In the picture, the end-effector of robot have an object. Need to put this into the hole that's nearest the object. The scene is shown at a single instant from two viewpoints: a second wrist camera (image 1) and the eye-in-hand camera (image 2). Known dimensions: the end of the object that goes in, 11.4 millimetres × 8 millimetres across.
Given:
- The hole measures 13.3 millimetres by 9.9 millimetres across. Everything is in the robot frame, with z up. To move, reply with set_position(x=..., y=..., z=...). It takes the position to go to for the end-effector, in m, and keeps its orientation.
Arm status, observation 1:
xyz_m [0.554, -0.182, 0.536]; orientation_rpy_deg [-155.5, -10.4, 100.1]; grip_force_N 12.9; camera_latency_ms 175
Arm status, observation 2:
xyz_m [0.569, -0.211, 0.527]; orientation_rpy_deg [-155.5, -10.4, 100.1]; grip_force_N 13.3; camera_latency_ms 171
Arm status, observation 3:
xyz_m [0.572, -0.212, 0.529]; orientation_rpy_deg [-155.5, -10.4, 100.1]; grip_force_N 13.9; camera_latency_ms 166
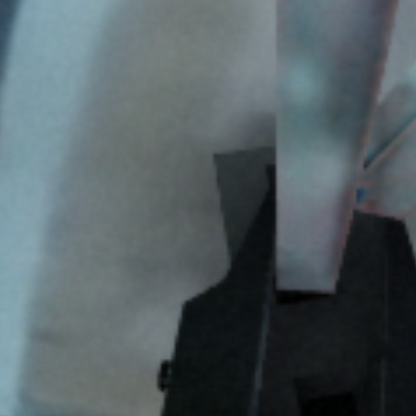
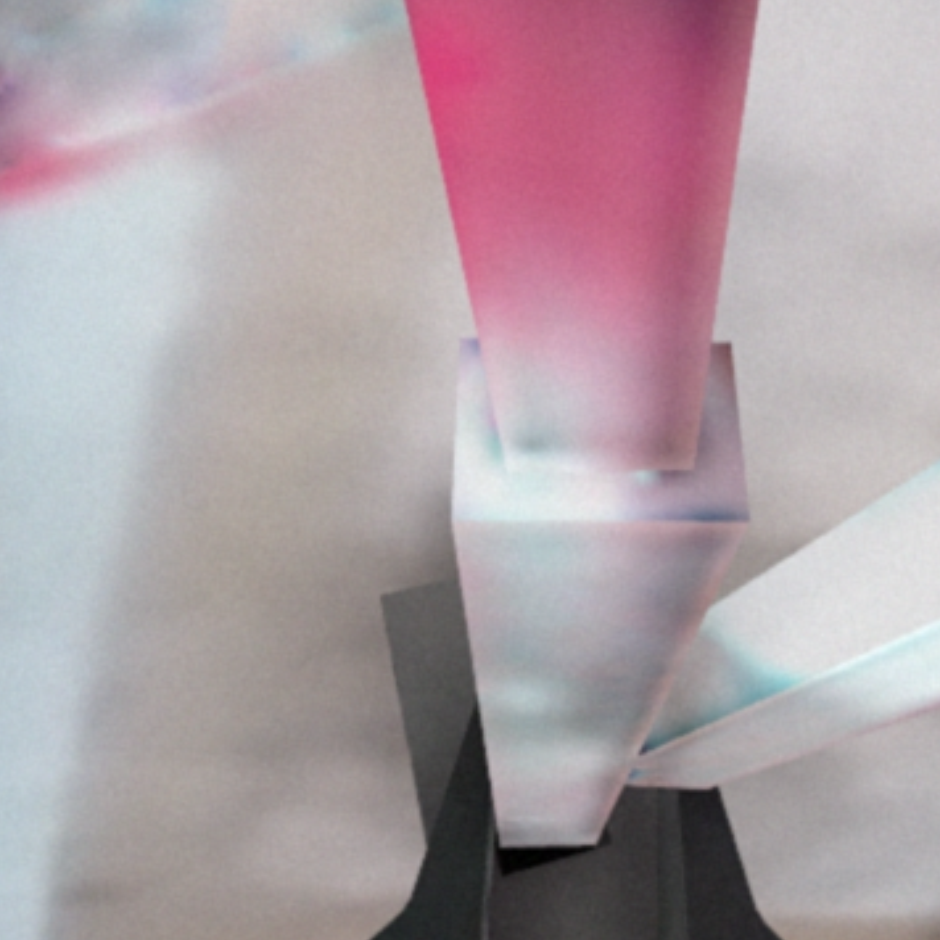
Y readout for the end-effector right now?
-0.212

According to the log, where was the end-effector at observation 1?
[0.554, -0.182, 0.536]
